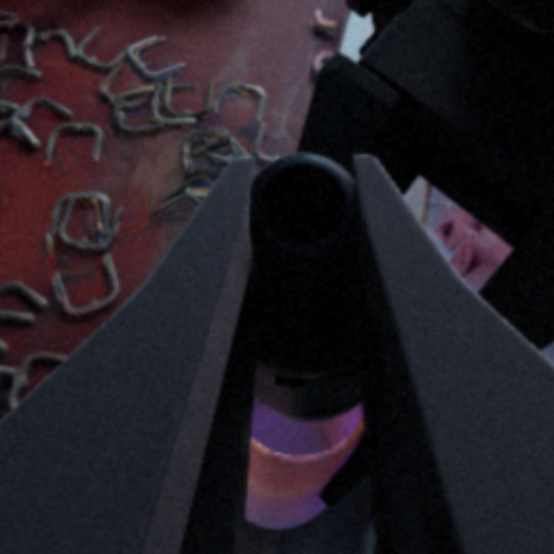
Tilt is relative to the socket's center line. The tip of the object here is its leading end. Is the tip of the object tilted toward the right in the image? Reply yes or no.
yes
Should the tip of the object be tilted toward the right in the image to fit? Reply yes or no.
no
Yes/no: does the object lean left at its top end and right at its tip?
yes
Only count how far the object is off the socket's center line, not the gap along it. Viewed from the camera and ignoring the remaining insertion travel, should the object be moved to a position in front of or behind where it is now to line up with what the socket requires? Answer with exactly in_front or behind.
behind
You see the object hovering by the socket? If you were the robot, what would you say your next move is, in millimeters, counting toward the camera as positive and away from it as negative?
-2.4 mm
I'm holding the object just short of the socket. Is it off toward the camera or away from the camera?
It's off toward the camera.
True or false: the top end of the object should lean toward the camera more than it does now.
False
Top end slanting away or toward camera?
toward
